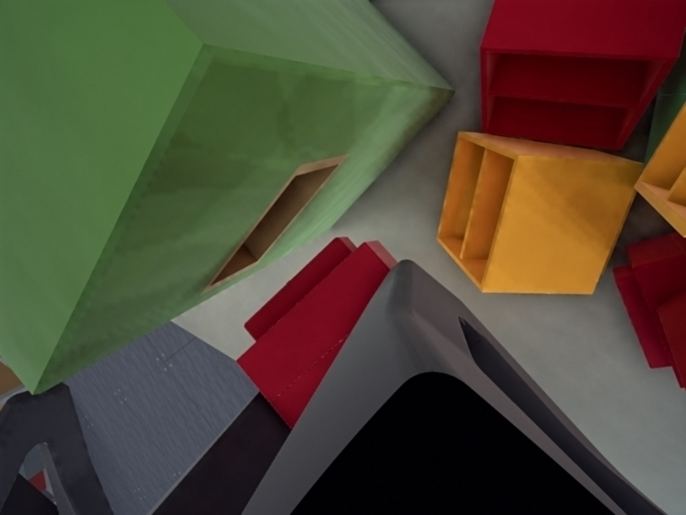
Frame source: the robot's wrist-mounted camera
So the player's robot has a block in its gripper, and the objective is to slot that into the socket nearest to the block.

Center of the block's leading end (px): x=294, y=279
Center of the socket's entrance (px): x=273, y=226
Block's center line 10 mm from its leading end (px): x=329, y=319
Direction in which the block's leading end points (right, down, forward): [-0.66, -0.74, 0.10]
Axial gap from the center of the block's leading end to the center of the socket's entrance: 11.4 mm
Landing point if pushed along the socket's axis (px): x=255, y=235
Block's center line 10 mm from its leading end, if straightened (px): x=330, y=319
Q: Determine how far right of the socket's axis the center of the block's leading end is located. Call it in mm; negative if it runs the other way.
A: -3.7
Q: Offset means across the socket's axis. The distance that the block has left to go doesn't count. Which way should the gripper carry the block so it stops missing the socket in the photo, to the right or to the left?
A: It should carry it to the right.
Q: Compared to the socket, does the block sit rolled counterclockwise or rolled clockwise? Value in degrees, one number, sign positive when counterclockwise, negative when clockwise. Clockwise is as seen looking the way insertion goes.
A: -20
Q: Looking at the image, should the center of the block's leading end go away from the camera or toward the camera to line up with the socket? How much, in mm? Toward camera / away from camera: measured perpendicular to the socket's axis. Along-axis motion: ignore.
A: Away, 3.9 mm
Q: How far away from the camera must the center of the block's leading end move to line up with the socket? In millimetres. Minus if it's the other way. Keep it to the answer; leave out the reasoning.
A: +3.9
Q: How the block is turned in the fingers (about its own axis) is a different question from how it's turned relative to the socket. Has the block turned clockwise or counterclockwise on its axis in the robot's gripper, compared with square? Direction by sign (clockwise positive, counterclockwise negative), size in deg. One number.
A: +11
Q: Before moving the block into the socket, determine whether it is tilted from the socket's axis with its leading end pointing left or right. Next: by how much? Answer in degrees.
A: Right, 1°
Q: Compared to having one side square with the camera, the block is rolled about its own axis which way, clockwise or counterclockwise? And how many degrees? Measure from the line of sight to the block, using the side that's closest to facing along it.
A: Counterclockwise, 19°
